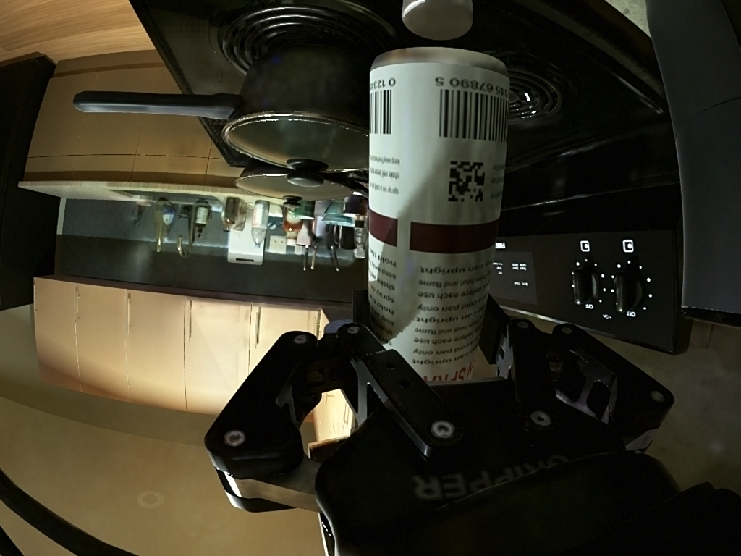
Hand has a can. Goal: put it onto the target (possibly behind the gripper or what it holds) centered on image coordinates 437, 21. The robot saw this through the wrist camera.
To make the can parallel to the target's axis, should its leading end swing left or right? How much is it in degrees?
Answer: Right, 1.7°

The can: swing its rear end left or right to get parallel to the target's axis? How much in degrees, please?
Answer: Left, 1.7°

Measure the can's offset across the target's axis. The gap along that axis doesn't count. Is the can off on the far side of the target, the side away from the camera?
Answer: Yes

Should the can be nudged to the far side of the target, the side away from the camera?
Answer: No

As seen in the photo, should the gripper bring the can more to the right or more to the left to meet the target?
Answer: It should bring it more to the left.

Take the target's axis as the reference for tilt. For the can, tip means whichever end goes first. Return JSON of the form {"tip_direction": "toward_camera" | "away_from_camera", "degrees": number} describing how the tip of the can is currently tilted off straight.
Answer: {"tip_direction": "toward_camera", "degrees": 22.8}

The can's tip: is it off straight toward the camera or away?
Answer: Toward, by 22.8°.
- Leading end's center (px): x=440, y=61
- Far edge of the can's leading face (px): x=438, y=72
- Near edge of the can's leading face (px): x=442, y=46
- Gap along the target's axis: 11.6 mm
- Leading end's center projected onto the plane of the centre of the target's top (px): x=441, y=39
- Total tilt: 22.8°
